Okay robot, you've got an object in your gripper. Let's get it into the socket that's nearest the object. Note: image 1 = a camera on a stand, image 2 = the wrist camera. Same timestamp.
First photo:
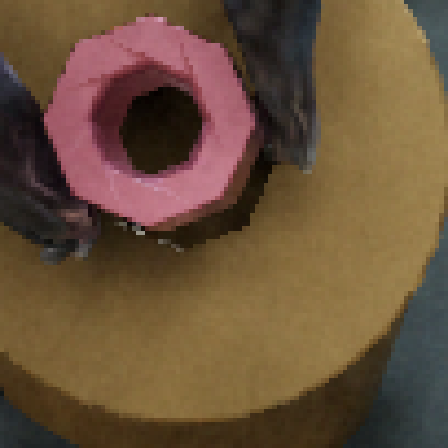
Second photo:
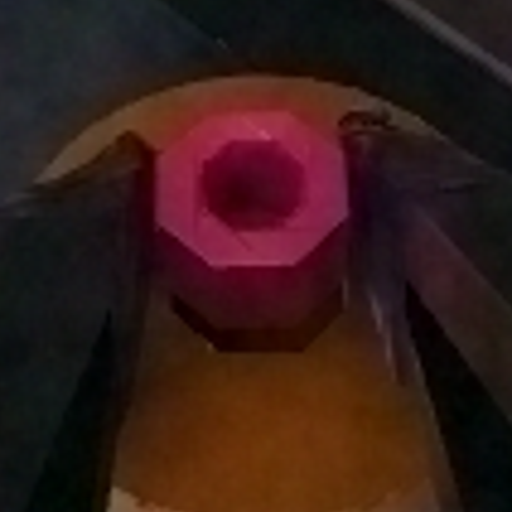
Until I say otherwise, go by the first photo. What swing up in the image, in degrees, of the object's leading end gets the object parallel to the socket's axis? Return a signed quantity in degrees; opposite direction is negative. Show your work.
Leading end at (168, 134)
10 mm back along its center line: (153, 124)
If it were straight, that would be at (153, 124)
The difference has a component of 0.2 px up in the image
At about 9.68 px/mm, that's 0.2 / 9.68 = 0.0 mm
Its tail end leans asin(0.0 / 10) = 0° that way
So: 0
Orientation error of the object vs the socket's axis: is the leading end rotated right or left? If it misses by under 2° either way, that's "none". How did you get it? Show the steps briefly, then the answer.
Leading end at (168, 134)
10 mm back along its center line: (153, 124)
If it were straight, that would be at (153, 124)
The difference has a component of 0.2 px right
At about 9.7 px/mm, that's 0.2 / 9.7 = 0.0 mm
Its tail end leans asin(0.0 / 10) = 0° that way
So: none
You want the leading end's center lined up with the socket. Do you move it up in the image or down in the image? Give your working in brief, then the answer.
Leading end at (168, 134), socket at (181, 156)
Gap along the axis ≈ 8.2 mm
Pushed straight in, it lands at (179, 141)
Its miss has a component of 15.7 px up in the image
Scale that way ≈ 8.47 px/mm
Offset = 15.7 / 8.47 = 1.9 mm
So: down
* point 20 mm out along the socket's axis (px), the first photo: (152, 141)
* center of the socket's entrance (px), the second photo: (258, 276)
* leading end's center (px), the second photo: (254, 252)
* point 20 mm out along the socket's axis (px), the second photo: (256, 178)
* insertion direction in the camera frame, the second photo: [0.02, 0.71, 0.70]
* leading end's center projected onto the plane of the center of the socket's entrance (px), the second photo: (255, 290)
